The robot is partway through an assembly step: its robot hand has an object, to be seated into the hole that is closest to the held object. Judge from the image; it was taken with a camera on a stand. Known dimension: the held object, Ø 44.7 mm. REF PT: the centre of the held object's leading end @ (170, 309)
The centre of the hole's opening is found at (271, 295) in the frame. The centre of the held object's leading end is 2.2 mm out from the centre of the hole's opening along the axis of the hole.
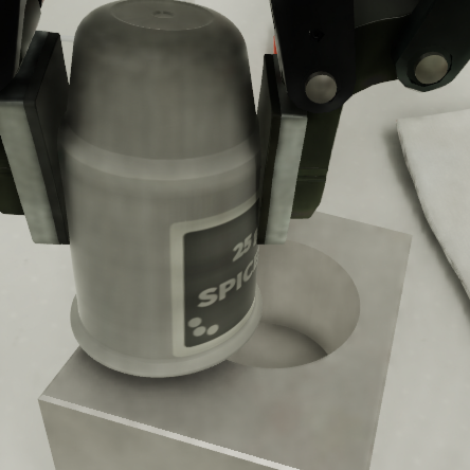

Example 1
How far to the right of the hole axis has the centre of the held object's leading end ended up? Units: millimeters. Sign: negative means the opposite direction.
-25
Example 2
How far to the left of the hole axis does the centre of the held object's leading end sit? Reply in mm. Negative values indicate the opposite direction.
+25
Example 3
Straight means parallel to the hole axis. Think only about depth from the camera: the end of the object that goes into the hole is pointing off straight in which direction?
Toward the camera
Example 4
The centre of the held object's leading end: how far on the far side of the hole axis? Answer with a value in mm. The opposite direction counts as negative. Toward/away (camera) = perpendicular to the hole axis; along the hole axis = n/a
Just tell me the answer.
-8
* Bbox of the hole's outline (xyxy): [178, 238, 359, 368]
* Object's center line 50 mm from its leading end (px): (166, 126)
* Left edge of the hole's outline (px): (177, 293)
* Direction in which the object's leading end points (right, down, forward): [-0.14, 0.82, 0.56]
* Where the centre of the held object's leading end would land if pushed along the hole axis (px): (170, 315)
